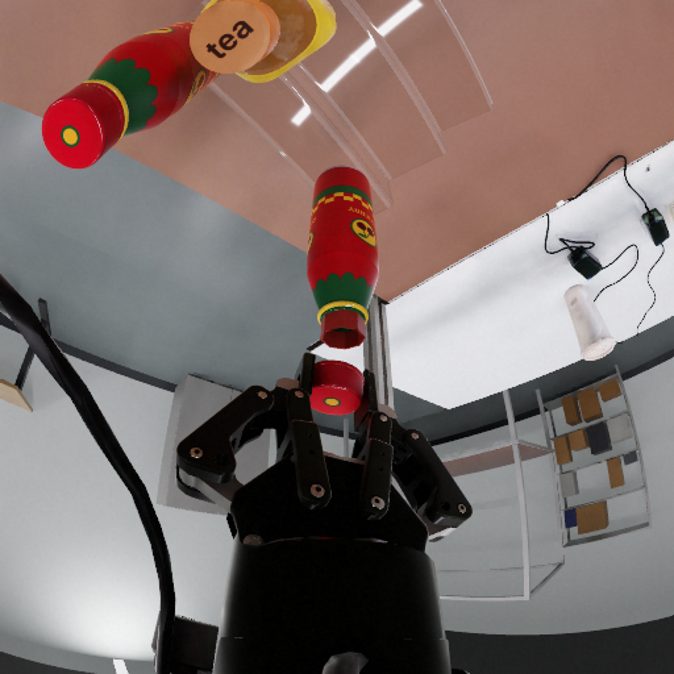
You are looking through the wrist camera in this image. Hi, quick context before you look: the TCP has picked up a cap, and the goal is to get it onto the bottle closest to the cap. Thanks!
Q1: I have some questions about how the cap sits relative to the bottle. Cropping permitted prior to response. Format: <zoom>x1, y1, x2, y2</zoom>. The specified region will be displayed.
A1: <zoom>290, 270, 430, 410</zoom>
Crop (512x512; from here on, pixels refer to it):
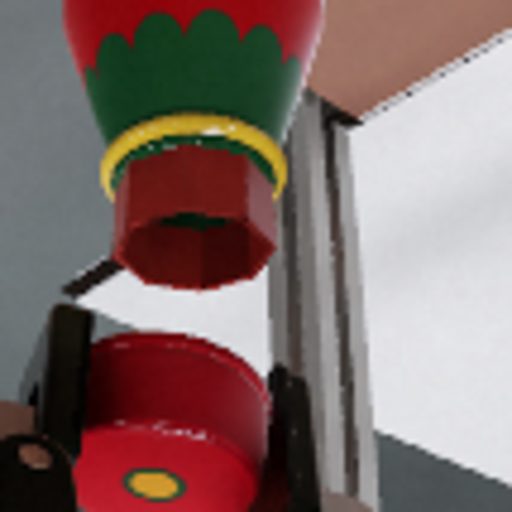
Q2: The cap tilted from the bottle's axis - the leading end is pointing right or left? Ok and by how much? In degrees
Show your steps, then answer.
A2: Leading end at (167, 391)
10 mm back along its center line: (160, 439)
If it were straight, that would be at (166, 444)
The difference has a component of 6.0 px left
At about 5.91 px/mm, that's 6.0 / 5.91 = 1.0 mm
Its back end leans asin(1.0 / 10) = 6° that way, so its leading end points right
So: 6° right
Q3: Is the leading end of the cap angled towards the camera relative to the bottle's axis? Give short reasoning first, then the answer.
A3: Leading end at (167, 391)
10 mm back along its center line: (160, 439)
If it were straight, that would be at (166, 444)
The difference has a component of 4.0 px towards the camera
At about 2.26 px/mm, that's 4.0 / 2.26 = 1.8 mm
Its back end leans asin(1.8 / 10) = 10° that way, so its leading end points away from the camera
So: No
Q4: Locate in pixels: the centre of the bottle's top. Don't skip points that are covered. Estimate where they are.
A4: (193, 252)
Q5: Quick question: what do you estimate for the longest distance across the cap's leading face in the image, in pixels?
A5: 207
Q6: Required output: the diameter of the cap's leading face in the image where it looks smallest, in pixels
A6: 118
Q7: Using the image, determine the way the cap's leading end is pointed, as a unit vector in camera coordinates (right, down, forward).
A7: [0.11, -0.74, 0.66]
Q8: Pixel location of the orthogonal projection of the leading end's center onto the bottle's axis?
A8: (193, 391)
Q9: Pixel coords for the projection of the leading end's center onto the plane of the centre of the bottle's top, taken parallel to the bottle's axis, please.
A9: (168, 252)
